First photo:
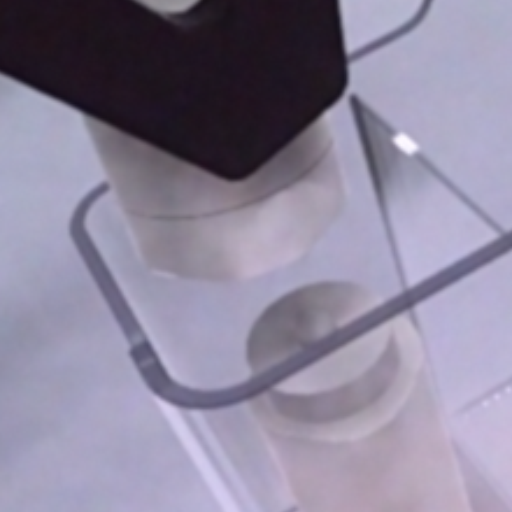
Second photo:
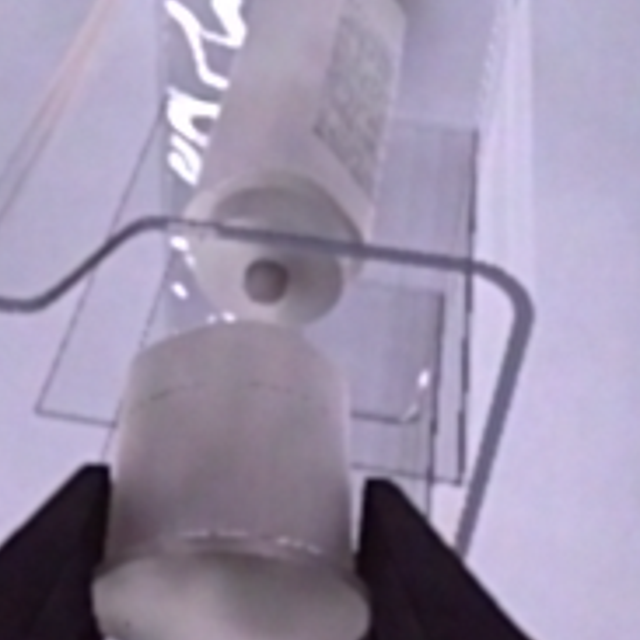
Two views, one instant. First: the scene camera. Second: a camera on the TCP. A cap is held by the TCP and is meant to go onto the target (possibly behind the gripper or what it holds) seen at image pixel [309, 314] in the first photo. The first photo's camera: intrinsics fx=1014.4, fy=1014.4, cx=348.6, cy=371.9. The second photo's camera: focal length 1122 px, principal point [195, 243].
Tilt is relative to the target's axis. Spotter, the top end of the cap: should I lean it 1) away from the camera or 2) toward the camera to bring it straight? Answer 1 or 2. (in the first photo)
2
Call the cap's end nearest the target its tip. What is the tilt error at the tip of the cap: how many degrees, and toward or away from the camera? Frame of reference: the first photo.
10° toward the camera
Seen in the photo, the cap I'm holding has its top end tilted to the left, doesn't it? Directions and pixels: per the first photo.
No
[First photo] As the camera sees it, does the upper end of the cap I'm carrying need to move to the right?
No
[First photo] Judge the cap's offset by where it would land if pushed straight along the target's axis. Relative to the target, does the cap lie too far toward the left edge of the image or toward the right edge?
It lies too far toward the left edge.
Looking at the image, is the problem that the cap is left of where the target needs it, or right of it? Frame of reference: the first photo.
It's left of it.
